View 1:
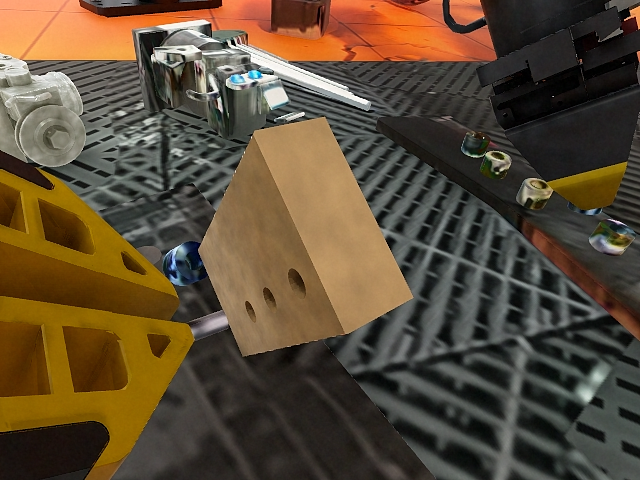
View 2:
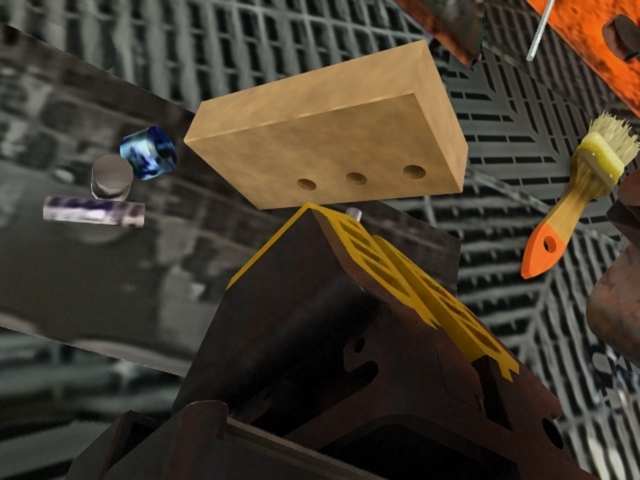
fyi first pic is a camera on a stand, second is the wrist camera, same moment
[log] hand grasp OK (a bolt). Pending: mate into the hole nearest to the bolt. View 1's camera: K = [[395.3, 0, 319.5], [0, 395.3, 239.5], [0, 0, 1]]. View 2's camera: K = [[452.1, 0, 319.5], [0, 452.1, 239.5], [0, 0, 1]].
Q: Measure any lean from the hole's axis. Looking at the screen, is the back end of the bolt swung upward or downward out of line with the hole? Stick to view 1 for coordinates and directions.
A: upward
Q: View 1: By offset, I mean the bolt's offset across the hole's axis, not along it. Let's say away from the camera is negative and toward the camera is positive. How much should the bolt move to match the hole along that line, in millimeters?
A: -3 mm
